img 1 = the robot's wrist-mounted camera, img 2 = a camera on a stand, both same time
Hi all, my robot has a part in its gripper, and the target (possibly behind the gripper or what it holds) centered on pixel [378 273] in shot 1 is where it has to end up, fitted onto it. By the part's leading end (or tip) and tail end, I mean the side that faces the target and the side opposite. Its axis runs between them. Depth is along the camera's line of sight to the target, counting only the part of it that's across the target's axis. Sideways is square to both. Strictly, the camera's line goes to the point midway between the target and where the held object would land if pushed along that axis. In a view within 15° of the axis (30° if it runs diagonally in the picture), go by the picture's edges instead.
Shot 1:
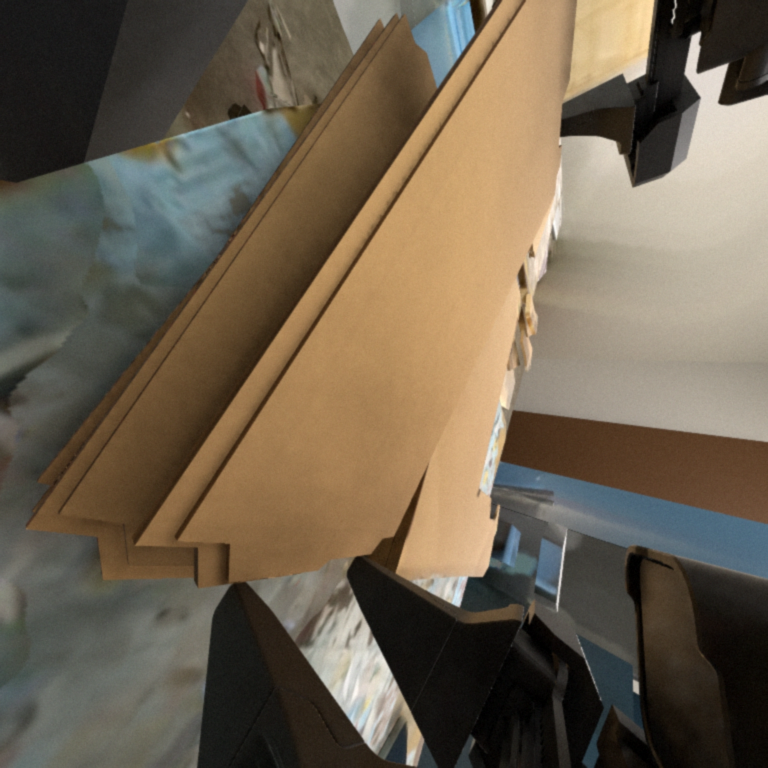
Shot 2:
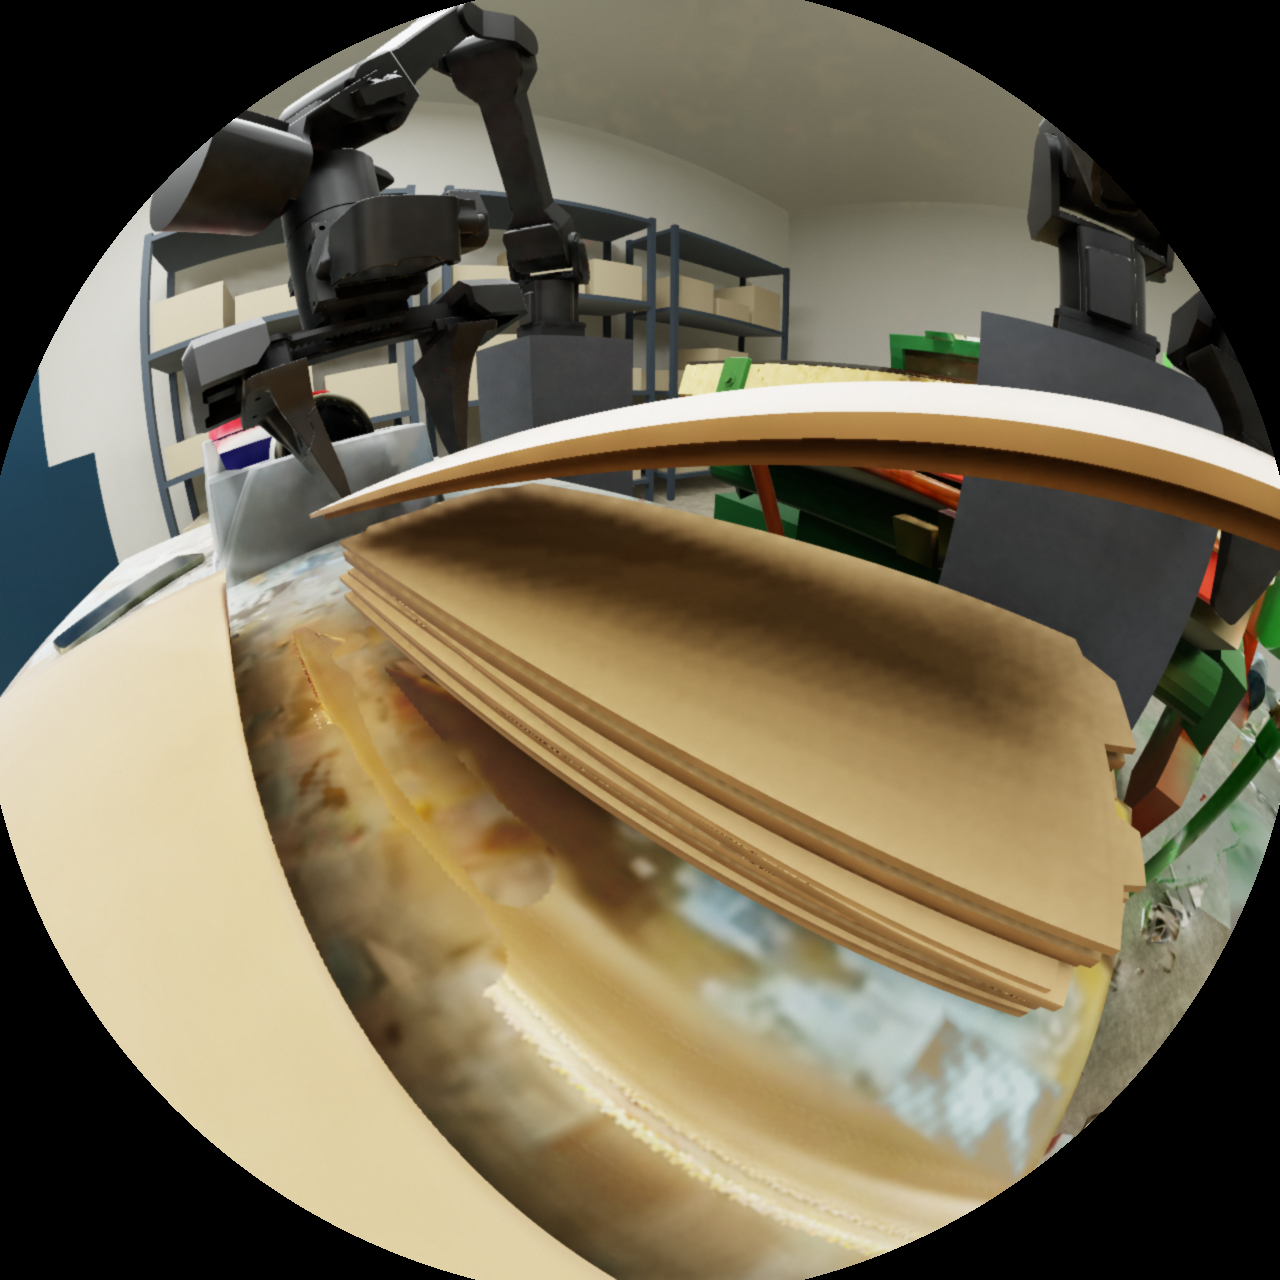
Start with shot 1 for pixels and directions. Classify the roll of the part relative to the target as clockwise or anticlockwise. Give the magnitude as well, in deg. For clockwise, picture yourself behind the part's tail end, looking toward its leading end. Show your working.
Across its leading end, its midline runs from [420, 113] to [478, 331]
Matched to the target, that would run from [420, 112] to [477, 332]
So it's rolled about 0°
Final answer: 0°

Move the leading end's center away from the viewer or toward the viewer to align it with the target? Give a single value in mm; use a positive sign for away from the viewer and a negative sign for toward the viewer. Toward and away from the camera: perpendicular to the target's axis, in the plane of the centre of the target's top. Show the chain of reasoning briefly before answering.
Shot 1: leading end at [459, 261], target at [378, 273]
Shot 2: leading end at [656, 424], target at [656, 565]
Let g be the gap along the axis, d the offset away from shot 1's camera, and s the offset downward in shot 1
s ≈ 2.6 mm
In shot 1 it looks 40.4 mm out along the axis: 0.79 g + 0.61 d - 0.01 s = 40.4
In shot 2 it looks 38.1 mm out along the axis: 0.93 g - 0.36 d - 0.09 s = 38.1
Solving: g = 44.5 mm, d = 8.6 mm
Final answer: -8.6

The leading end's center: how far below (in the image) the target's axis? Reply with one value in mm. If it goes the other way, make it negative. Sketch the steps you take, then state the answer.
Leading end at [459, 261], target at [378, 273]
Gap along the axis ≈ 44.7 mm
Pushed straight on, it lands at [387, 276]
Its miss has a component of 4.8 px toward the bottom of the picture
Scale that way ≈ 1.84 px/mm
Offset = 4.8 / 1.84 = 2.6 mm
Final answer: 2.6
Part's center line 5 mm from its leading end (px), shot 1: [468, 261]
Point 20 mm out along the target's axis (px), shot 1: [407, 266]
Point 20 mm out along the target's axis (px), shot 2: [657, 504]
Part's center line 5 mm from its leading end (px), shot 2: [653, 406]
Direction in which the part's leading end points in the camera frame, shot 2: [0.20, 0.84, 0.50]
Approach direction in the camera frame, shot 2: [0.00, 0.85, 0.52]
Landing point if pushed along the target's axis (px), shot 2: [654, 576]
